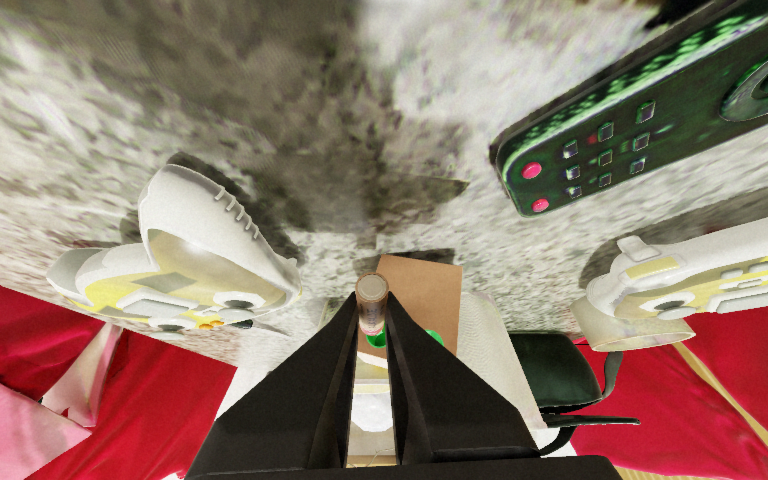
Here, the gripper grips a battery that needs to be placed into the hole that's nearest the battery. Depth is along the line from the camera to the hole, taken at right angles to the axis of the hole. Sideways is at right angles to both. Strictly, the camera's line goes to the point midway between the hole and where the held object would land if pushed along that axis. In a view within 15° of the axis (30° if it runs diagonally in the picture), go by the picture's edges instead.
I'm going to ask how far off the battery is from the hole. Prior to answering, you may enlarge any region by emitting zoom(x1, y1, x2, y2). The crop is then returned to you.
zoom(320, 270, 420, 370)
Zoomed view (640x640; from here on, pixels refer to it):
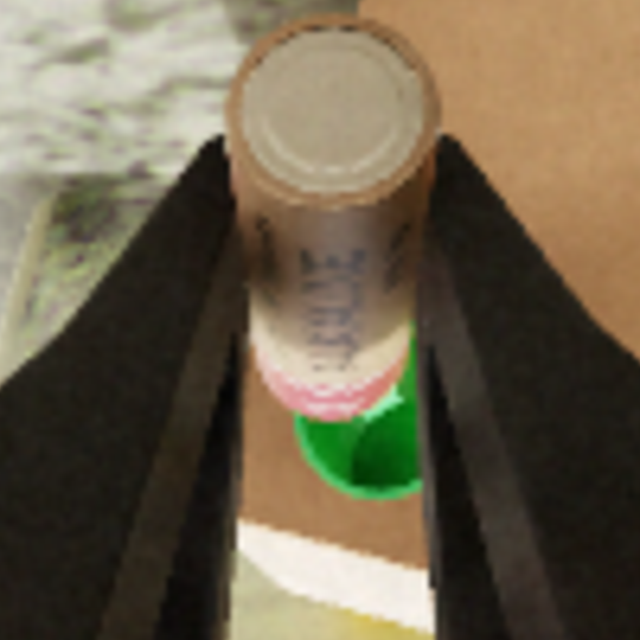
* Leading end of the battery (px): (332, 345)
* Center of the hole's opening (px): (382, 401)
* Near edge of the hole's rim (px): (422, 477)
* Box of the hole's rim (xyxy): [302, 319, 463, 490]
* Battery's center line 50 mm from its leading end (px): (332, 107)
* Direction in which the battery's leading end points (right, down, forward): [-0.04, 0.61, 0.79]
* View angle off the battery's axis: 17°
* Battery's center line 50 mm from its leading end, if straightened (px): (205, 113)
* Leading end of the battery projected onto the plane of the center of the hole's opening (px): (350, 377)

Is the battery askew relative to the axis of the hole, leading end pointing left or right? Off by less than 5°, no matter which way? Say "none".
Left

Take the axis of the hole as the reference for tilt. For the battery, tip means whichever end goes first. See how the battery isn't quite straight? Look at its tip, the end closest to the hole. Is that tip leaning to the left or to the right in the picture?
Left

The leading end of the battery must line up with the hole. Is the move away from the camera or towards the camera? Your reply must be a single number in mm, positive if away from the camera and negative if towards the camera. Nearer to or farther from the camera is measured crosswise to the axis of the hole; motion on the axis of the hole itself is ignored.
-3.7

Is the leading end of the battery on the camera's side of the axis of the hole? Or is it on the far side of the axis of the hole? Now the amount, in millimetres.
Far side, 3.7 mm
